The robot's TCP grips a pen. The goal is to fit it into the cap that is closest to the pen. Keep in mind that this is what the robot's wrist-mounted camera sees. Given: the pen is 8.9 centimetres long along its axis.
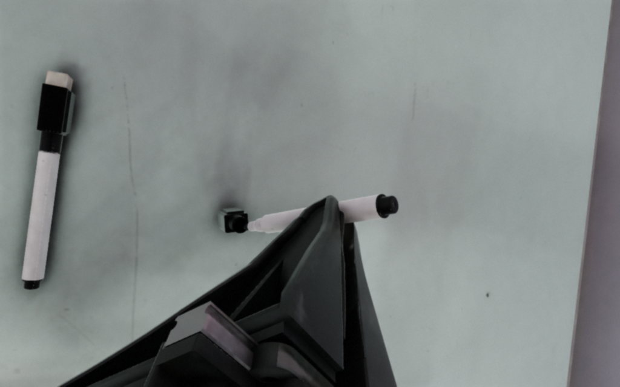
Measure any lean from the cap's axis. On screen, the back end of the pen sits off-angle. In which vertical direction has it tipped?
Up
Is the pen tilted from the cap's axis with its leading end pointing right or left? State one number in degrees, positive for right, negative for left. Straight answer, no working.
-25
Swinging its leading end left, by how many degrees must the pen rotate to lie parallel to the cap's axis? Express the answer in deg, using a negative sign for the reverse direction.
-25
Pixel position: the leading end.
[244, 227]
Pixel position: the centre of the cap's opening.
[240, 225]
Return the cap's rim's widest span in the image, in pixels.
14
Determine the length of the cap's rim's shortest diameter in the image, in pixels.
13
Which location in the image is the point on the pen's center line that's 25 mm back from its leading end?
[276, 222]
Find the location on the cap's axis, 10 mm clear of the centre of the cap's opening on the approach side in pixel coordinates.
[244, 227]
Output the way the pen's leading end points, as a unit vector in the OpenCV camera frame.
[-0.73, 0.16, 0.66]
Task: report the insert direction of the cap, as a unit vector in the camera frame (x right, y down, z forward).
[-0.39, -0.04, 0.92]
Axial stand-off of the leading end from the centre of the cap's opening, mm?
Unclear when looking along the axis: about 5 to 27 mm. A look from the side would settle it.
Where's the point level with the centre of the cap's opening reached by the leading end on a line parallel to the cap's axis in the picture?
[240, 225]
